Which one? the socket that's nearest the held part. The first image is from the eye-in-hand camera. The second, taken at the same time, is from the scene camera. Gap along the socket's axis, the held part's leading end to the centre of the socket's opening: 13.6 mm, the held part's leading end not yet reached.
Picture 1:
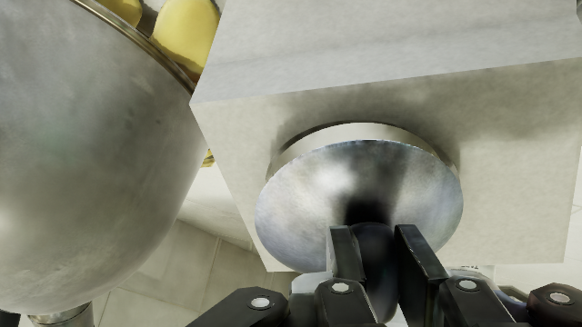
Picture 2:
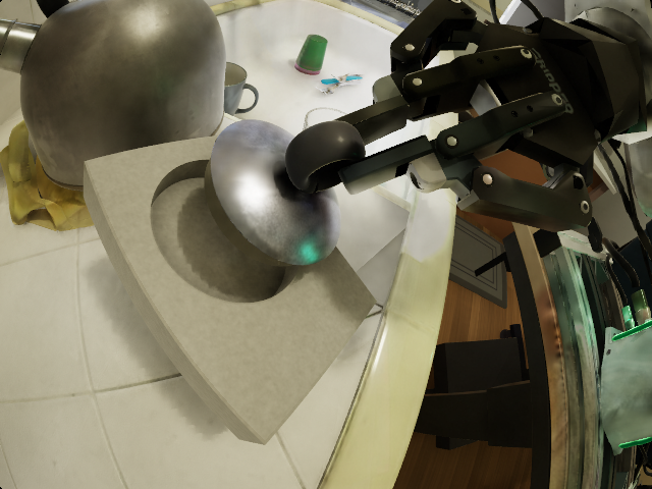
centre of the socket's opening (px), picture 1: (360, 193)
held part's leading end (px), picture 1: (354, 193)
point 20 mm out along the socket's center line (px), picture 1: (358, 232)
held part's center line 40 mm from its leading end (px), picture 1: (367, 282)
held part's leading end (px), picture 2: (268, 198)
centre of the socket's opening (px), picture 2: (233, 221)
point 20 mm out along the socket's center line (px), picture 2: (252, 196)
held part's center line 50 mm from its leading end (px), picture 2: (349, 139)
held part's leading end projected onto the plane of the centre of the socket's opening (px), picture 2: (255, 213)
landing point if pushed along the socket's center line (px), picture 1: (355, 168)
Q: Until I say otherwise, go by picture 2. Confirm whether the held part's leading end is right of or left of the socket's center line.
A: right
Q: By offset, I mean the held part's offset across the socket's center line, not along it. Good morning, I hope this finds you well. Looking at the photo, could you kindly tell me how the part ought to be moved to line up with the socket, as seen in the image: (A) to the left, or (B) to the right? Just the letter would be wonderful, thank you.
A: A
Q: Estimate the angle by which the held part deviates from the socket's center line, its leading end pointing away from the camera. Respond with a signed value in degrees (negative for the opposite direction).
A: 3
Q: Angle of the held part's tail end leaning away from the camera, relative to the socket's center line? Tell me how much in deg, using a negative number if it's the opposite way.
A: -3
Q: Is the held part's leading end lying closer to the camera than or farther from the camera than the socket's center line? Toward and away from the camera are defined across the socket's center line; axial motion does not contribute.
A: farther
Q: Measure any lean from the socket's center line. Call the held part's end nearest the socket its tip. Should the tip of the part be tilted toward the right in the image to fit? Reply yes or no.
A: yes
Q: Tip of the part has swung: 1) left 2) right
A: 1
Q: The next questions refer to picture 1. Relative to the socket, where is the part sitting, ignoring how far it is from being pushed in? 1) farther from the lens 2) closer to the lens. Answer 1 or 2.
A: 2
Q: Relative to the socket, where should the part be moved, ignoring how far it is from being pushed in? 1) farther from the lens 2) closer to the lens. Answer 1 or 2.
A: 1
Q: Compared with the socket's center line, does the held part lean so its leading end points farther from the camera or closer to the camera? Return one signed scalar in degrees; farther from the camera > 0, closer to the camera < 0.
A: 2
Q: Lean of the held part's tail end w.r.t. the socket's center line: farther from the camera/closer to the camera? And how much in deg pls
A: closer, 2°
